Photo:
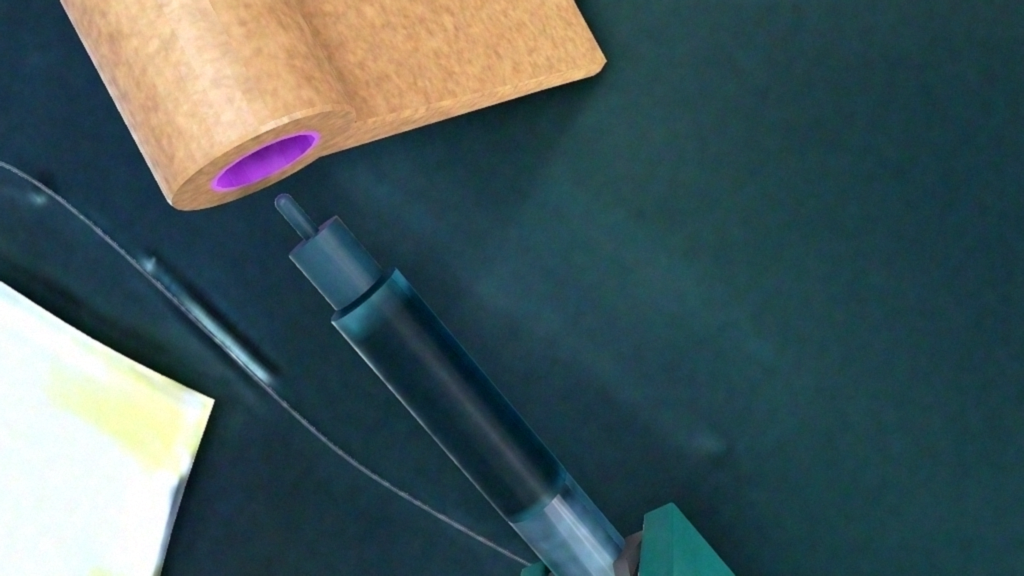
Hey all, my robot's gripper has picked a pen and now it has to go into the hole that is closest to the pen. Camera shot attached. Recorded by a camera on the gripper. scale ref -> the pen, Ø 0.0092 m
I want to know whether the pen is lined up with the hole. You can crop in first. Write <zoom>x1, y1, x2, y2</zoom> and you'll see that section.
<zoom>30, 20, 540, 530</zoom>
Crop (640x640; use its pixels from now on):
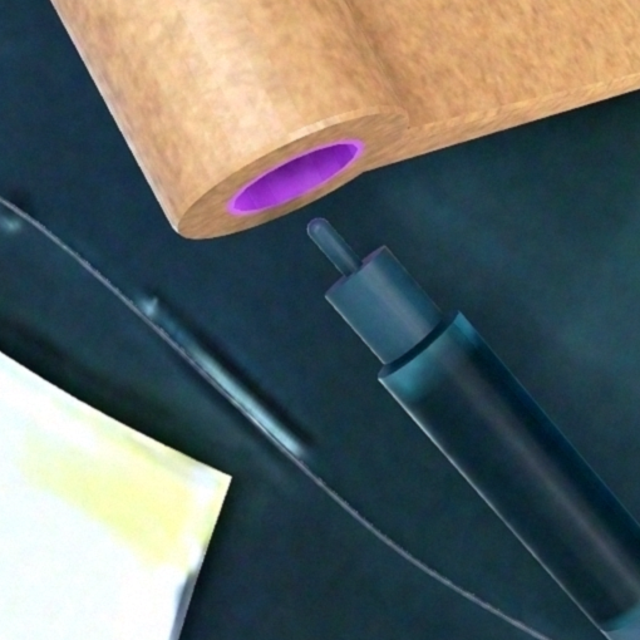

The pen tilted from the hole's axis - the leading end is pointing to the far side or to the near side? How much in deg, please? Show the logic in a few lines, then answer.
If it were straight, the pen would be seen about 78° from end-on
It's seen about 92° from end-on
Its tail end leans 92 - 78 = 14° to the far side, so its leading end points to the near side
Answer: Near side, 14°

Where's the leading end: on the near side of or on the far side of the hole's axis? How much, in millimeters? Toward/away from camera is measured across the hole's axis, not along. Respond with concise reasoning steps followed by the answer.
Leading end at [311, 220], hole at [296, 177]
Gap along the axis ≈ 4.3 mm
Pushed straight in, it lands at [287, 175]
Its miss has a component of 5.7 px to the near side
Scale that way ≈ 2.94 px/mm
Offset = 5.7 / 2.94 = 1.9 mm
Answer: Near side, 1.9 mm

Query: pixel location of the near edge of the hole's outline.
[288, 162]

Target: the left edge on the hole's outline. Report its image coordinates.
[234, 208]

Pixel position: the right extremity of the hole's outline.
[357, 147]

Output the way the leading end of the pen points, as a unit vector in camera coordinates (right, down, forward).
[-0.61, -0.75, -0.26]

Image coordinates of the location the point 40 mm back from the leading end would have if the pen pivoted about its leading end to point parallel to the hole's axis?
[536, 637]

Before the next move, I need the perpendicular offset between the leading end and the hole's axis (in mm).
2.0 mm
